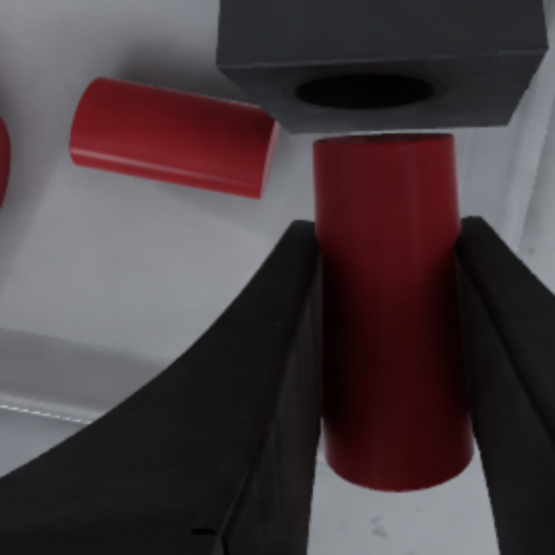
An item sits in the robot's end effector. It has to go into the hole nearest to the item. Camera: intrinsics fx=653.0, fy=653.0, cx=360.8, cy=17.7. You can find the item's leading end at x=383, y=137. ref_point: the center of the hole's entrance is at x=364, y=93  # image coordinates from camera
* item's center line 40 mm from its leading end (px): x=395, y=388
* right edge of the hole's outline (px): x=435, y=91
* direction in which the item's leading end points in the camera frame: [-0.05, -0.99, 0.12]
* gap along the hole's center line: 8 mm
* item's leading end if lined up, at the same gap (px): x=365, y=140
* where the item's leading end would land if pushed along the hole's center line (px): x=381, y=88
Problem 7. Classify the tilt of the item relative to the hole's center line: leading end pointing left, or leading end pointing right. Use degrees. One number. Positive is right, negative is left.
-1
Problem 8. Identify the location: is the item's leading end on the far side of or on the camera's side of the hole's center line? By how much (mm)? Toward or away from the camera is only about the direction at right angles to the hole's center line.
camera's side, 3 mm
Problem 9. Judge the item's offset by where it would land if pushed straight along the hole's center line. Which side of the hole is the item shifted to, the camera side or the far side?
The camera side, 3 mm.
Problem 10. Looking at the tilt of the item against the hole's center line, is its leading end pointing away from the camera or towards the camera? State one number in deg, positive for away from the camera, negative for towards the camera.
-14
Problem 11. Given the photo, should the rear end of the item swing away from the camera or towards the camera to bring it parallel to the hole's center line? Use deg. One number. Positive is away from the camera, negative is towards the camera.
-14
